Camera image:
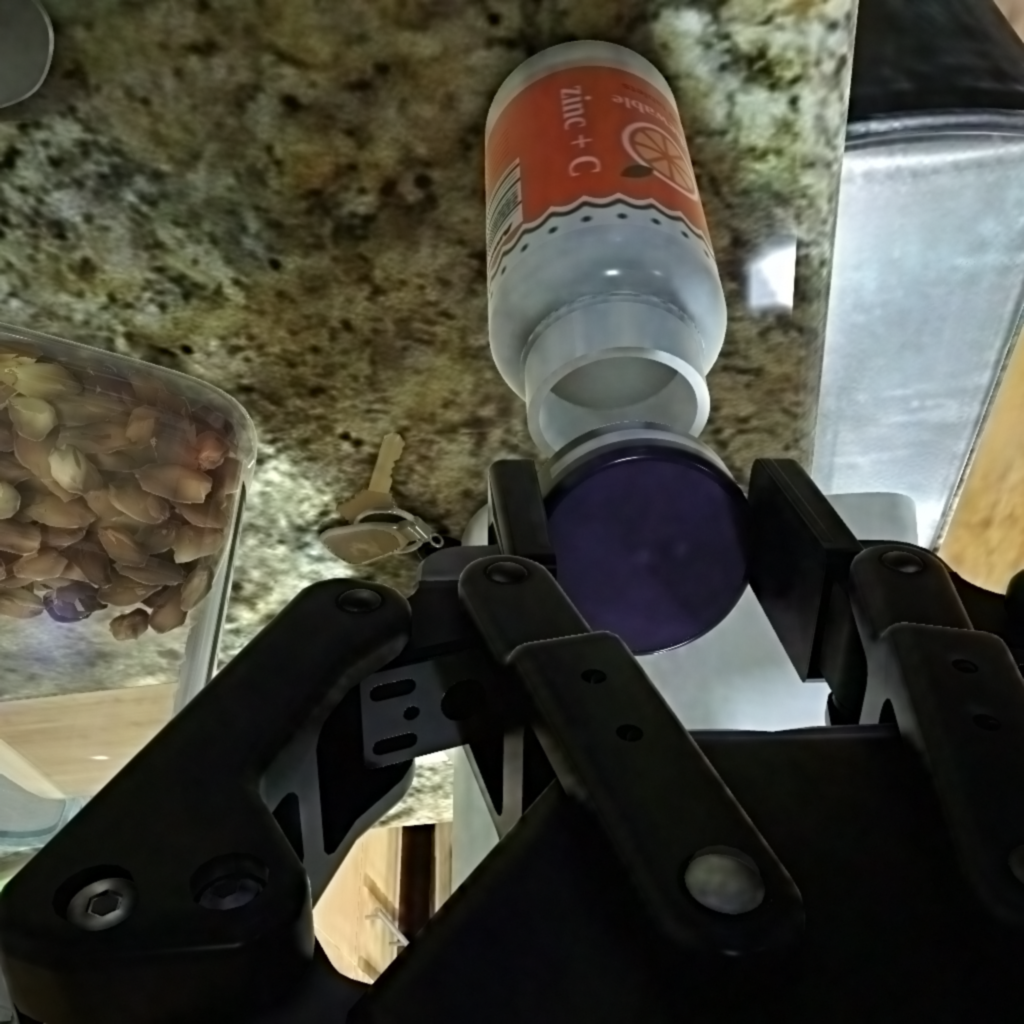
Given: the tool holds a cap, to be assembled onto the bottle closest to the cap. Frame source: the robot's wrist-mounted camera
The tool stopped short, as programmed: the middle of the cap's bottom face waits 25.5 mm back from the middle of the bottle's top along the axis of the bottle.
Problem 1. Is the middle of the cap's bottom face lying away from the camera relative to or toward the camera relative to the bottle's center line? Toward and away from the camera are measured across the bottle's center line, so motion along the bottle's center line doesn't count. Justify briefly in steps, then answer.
Leading end at x=630, y=523, bottle at x=618, y=415
Gap along the axis ≈ 25.5 mm
Pushed straight on, it lands at x=616, y=422
Its miss has a component of 6.8 px away from the camera
Scale that way ≈ 3.51 px/mm
Offset = 6.8 / 3.51 = 1.9 mm
Answer: away
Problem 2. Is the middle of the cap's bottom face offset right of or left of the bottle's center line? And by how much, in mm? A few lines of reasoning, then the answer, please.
Leading end at x=630, y=523, bottle at x=618, y=415
Gap along the axis ≈ 25.5 mm
Pushed straight on, it lands at x=616, y=422
Its miss has a component of 2.2 px left
Scale that way ≈ 5.11 px/mm
Offset = 2.2 / 5.11 = 0.4 mm
Answer: left, 0.4 mm
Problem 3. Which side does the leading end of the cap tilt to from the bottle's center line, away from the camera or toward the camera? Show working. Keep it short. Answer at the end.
If it were straight, the cap would be seen about 52° from end-on
It's seen about 26° from end-on
Its rear end leans 52 - 26 = 26° toward the camera, so its leading end points away from the camera
Answer: away
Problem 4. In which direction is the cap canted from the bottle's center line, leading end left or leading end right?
left
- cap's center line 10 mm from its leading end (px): x=638, y=547
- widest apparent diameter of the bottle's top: 184 px
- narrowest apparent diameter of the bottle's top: 126 px
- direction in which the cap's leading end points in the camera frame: [-0.04, -0.40, 0.92]
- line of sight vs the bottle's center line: 46°
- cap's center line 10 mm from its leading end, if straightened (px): x=635, y=568
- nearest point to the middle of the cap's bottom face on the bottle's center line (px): x=631, y=516
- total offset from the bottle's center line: 2.0 mm
